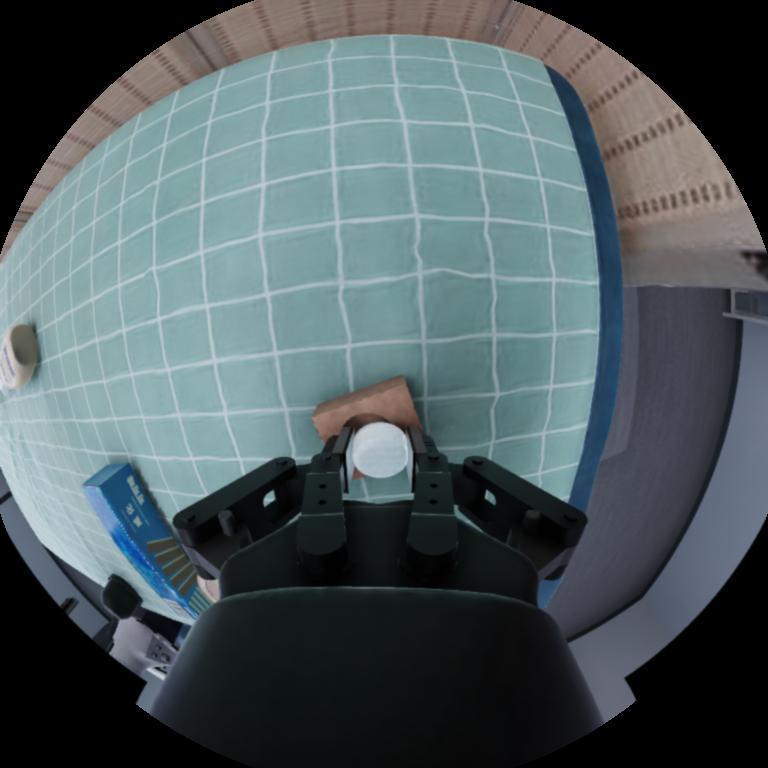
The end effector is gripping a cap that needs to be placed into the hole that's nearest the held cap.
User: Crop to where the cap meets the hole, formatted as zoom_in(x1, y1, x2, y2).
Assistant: zoom_in(310, 350, 470, 510)
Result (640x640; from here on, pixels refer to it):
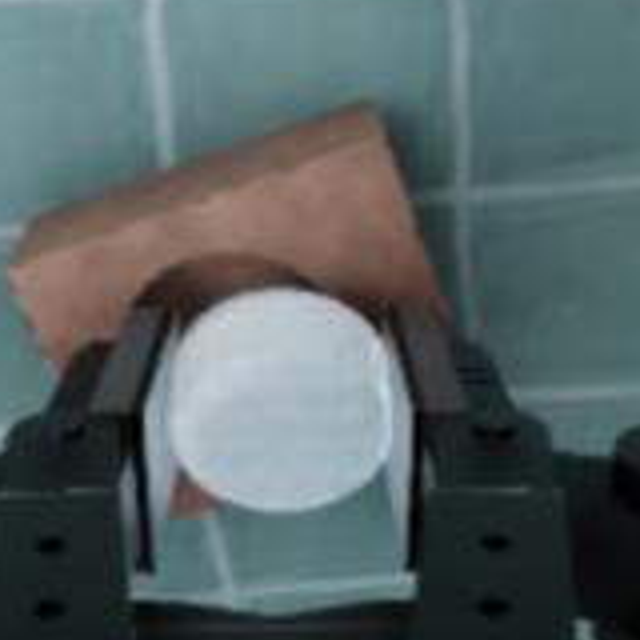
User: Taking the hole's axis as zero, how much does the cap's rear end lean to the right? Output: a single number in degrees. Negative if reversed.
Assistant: -1.1
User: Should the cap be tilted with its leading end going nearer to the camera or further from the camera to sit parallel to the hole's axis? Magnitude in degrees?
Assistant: Further, 13.1 deg
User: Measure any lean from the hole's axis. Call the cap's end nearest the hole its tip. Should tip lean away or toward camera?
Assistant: away
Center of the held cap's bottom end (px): (280, 373)
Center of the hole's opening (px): (230, 353)
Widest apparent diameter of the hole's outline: 221 px
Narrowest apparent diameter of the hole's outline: 195 px
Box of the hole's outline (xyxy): [120, 251, 340, 447]
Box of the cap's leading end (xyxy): [173, 287, 387, 448]
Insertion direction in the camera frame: [-0.04, -0.27, 0.96]
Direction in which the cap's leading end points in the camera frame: [-0.02, -0.48, 0.88]
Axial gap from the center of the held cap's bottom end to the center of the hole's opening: 6.2 mm
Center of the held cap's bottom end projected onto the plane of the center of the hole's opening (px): (279, 353)
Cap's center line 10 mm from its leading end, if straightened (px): (282, 407)
